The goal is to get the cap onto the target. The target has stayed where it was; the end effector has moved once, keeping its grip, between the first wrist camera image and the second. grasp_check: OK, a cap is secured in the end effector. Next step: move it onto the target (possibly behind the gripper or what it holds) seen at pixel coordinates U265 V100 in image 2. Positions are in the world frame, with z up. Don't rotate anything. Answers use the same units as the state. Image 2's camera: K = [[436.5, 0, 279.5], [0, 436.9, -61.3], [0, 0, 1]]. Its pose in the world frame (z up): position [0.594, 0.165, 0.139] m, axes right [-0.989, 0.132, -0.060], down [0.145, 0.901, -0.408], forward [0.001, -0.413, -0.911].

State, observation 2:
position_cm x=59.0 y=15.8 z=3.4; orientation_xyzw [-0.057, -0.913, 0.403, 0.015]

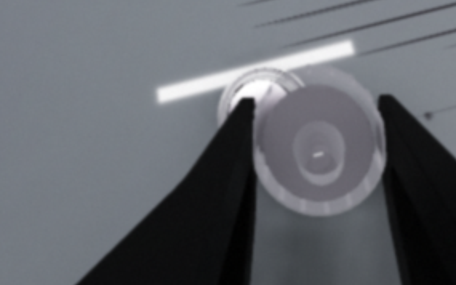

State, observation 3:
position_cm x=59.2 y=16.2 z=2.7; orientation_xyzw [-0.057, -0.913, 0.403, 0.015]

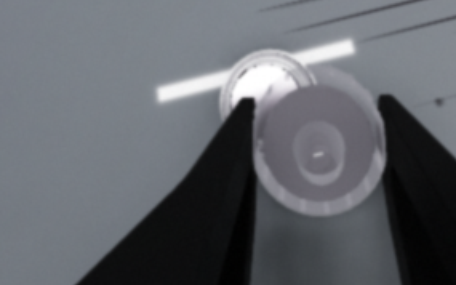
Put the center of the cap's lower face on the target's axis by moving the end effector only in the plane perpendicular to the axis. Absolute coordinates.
x=60.5 y=15.3 z=2.7

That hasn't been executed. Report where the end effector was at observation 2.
x=59.0 y=15.8 z=3.4

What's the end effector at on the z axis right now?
2.7
